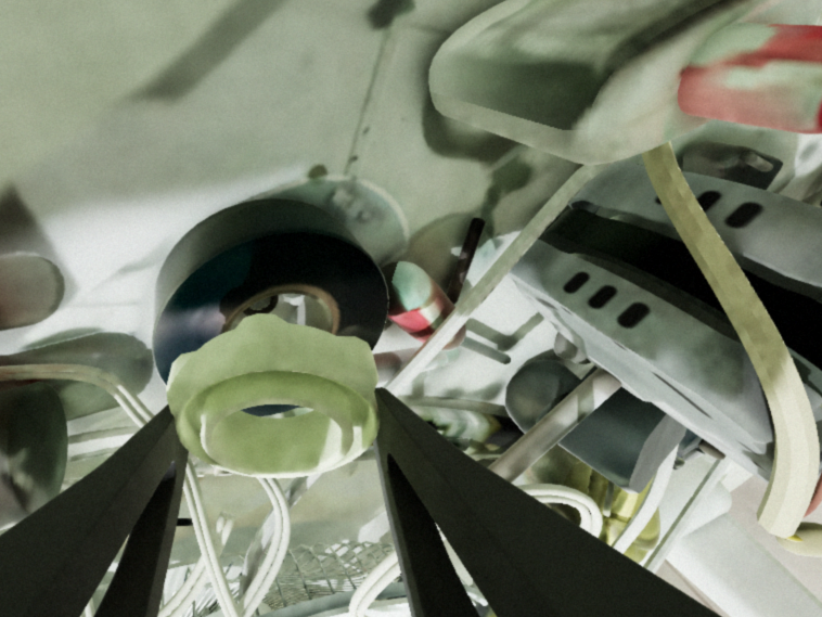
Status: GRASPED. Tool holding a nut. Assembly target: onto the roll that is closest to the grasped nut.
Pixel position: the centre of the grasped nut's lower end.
(276, 385)

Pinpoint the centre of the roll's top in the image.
(279, 336)

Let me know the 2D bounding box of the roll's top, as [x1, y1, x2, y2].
[152, 231, 389, 418]

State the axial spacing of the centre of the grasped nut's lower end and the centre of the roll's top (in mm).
20.3

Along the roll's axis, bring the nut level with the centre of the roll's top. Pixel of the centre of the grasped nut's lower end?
(260, 330)

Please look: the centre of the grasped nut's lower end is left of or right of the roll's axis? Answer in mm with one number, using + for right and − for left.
-4.9

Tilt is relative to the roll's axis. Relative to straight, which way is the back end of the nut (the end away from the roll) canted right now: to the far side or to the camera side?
Far side

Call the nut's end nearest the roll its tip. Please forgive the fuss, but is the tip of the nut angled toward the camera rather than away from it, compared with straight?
Yes

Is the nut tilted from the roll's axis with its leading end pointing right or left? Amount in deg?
15.0° right

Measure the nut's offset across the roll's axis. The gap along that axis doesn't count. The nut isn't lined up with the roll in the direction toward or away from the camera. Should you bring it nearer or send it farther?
Farther
